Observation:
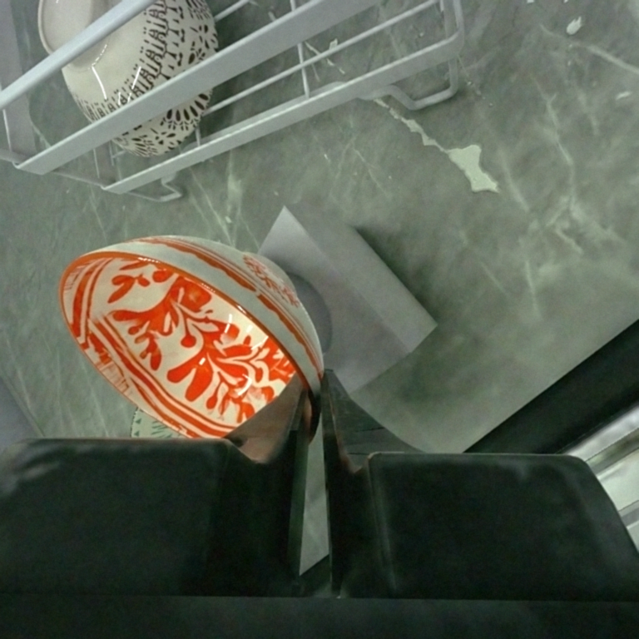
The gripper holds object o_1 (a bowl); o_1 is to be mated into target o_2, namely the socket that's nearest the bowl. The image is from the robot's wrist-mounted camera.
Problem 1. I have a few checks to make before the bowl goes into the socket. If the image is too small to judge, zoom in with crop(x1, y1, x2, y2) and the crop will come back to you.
crop(90, 90, 420, 420)
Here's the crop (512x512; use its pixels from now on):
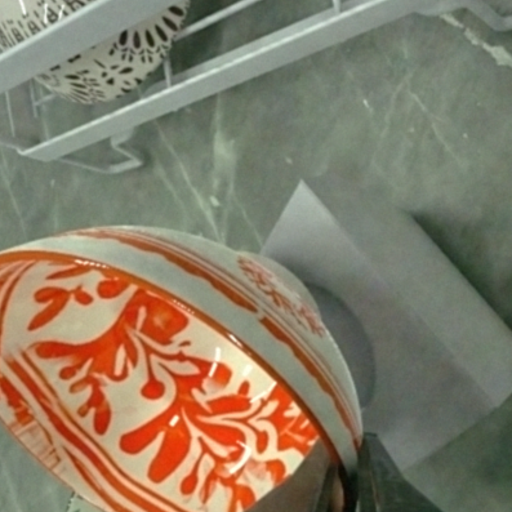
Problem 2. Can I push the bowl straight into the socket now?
Not yet. Tilt the bowl's tail end 21° up in the image and 5° away from the camera, pivoting on its leading end. Shift the bowl 21.7 mm down in the image and 5.7 mm towards the camera. Then slide it straight in.
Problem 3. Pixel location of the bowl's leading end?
(259, 311)
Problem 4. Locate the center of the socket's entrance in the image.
(313, 354)
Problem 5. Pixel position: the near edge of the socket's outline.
(366, 333)
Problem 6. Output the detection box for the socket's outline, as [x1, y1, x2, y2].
[258, 281, 375, 423]
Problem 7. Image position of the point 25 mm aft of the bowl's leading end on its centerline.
(222, 355)
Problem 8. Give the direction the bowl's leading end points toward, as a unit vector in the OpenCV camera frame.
[0.34, -0.62, 0.71]
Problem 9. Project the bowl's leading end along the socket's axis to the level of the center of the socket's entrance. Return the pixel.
(276, 304)
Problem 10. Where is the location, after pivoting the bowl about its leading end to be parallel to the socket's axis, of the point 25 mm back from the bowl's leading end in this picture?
(202, 334)
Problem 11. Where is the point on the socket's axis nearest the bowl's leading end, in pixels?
(297, 363)
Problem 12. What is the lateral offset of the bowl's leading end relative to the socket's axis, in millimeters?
22.4
